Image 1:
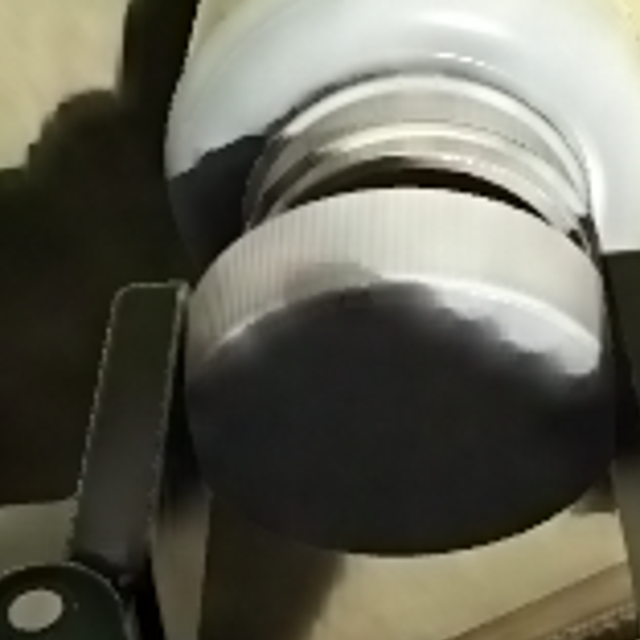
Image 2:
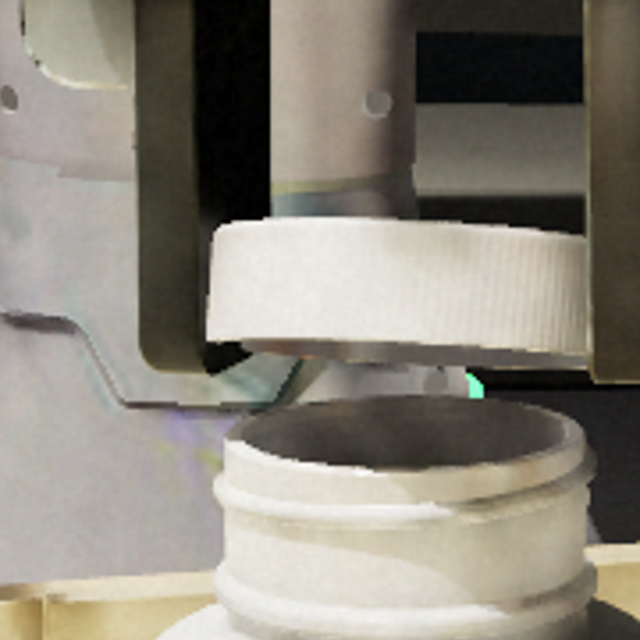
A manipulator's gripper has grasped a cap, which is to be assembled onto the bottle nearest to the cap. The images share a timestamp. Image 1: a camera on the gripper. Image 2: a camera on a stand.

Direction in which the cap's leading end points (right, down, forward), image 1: [0.00, -0.68, 0.73]
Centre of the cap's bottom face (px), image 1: (398, 339)
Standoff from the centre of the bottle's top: 8.1 mm
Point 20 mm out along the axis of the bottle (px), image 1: (422, 433)

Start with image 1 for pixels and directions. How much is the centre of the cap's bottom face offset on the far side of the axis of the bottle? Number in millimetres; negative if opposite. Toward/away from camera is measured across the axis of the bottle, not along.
-1.9
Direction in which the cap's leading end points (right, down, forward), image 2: [-0.05, 0.99, -0.11]
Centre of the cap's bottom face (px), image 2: (417, 354)
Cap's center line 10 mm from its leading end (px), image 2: (423, 250)
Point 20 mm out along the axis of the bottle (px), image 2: (403, 228)
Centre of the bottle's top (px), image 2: (404, 431)
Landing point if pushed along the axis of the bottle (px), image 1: (398, 292)

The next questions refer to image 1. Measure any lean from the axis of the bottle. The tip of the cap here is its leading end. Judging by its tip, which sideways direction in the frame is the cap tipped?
Left

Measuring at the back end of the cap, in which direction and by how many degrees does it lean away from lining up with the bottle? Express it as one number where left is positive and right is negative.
-2°

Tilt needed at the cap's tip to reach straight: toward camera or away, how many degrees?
Away, 15°

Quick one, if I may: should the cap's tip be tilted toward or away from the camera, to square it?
Away
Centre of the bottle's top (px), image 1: (419, 308)
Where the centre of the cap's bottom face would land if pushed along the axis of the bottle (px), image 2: (418, 436)
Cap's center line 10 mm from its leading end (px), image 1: (402, 424)
